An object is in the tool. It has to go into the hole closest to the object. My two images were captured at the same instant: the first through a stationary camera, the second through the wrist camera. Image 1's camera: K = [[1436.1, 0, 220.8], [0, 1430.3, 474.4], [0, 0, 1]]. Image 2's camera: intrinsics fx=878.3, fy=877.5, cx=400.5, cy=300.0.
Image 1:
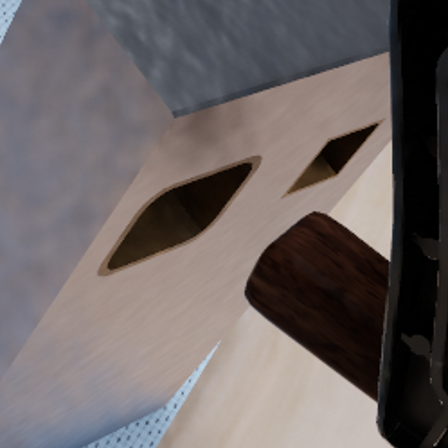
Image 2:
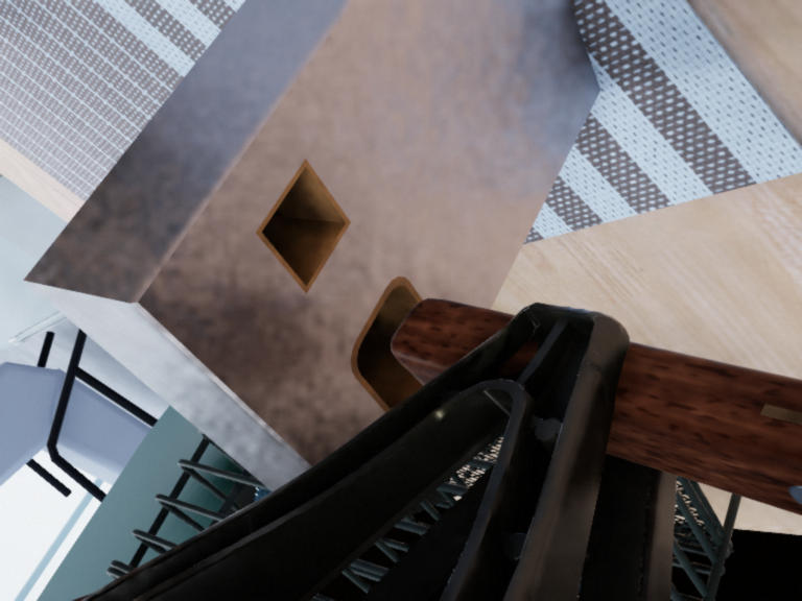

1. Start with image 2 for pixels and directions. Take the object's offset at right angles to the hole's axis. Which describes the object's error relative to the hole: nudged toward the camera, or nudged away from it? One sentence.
It's nudged toward the camera.
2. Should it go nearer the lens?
No
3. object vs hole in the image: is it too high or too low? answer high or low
high
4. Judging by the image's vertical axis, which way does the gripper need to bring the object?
Down
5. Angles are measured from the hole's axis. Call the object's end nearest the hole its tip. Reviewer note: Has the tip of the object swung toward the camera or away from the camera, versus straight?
The tip has swung 15° away from the camera.
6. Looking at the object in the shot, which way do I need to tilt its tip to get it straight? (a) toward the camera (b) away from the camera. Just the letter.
a
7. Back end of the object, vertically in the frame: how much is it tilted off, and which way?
3°, down
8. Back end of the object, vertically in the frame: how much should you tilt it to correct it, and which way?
3°, up
